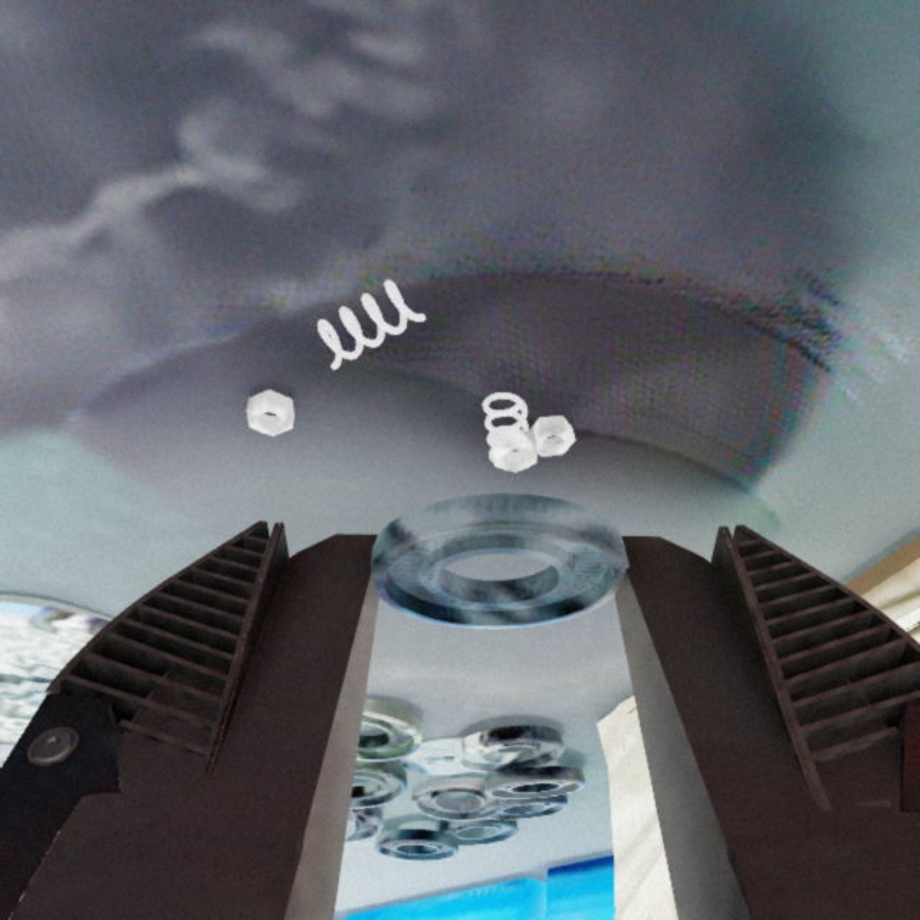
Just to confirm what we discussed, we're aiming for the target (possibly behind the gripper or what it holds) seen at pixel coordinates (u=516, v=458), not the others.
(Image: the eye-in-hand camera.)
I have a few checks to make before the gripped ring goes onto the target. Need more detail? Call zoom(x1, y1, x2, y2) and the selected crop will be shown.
zoom(250, 390, 640, 780)
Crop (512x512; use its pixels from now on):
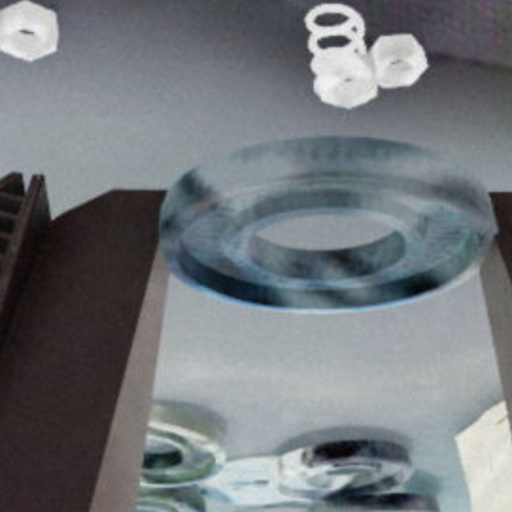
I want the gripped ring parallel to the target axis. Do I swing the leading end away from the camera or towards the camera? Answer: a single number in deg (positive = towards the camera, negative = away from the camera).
-8.5
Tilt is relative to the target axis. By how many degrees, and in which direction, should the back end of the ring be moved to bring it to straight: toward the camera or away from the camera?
8.5°, toward the camera
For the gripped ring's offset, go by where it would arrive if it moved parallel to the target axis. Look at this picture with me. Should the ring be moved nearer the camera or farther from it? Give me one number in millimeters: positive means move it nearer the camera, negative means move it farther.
+1 mm
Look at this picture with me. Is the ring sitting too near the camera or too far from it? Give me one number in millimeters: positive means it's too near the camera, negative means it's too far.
-1 mm
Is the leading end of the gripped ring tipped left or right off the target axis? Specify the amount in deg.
4.0 degrees right
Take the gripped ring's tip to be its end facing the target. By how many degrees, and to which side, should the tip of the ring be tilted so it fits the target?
4.0° to the left
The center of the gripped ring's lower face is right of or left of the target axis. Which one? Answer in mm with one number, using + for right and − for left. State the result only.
-6
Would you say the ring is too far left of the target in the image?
Yes
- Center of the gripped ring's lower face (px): (324, 218)
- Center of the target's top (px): (350, 89)
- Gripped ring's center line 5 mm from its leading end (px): (325, 250)
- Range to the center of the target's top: 14.6 cm
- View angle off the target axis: 48.3 degrees
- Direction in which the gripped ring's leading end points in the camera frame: [0.00, -0.84, 0.55]
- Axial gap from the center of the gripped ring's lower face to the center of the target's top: 23 mm
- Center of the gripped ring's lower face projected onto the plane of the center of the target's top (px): (311, 99)
